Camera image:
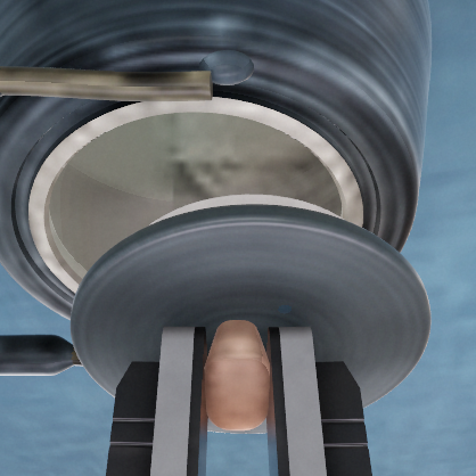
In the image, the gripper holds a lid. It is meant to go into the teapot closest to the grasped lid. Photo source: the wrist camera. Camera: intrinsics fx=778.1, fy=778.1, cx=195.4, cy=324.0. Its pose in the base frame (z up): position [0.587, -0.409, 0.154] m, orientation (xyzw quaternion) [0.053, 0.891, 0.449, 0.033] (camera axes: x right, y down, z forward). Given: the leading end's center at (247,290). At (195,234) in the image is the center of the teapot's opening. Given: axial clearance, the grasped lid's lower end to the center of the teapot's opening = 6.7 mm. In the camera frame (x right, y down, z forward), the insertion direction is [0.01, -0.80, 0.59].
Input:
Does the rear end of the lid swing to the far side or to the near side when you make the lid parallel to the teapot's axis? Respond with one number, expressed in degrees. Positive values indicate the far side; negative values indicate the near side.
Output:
1.2

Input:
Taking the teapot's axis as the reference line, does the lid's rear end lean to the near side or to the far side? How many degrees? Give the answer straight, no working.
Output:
near side, 1.2°

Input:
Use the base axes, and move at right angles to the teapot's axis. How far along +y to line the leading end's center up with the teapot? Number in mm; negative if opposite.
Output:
-8.8

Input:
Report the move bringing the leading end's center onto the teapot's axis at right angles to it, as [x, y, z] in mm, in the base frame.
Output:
[8.5, -8.8, 0.0]

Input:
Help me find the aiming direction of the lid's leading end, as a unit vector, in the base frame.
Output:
[-0.01, 0.02, -1.00]

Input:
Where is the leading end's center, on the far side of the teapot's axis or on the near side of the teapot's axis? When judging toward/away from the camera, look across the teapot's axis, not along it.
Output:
far side

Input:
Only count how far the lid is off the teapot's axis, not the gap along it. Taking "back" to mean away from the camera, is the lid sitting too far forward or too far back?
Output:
too far back

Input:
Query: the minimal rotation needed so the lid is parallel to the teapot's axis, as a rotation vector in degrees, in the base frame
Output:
[-1, -1, 0]

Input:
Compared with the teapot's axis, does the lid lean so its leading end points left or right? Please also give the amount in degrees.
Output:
right, 0.8°

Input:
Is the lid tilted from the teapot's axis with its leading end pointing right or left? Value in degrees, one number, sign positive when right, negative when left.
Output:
0.8

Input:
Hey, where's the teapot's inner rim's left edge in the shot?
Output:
(48,236)

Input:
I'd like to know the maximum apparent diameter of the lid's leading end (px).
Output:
267 px

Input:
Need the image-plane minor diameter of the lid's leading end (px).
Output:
173 px

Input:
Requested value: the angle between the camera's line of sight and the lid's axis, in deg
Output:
49.8°

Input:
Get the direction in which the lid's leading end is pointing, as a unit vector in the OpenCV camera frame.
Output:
[0.03, -0.79, 0.61]

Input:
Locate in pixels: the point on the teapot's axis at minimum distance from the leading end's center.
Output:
(195,262)

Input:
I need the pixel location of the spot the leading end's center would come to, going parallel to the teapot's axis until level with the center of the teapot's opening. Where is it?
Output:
(246,262)
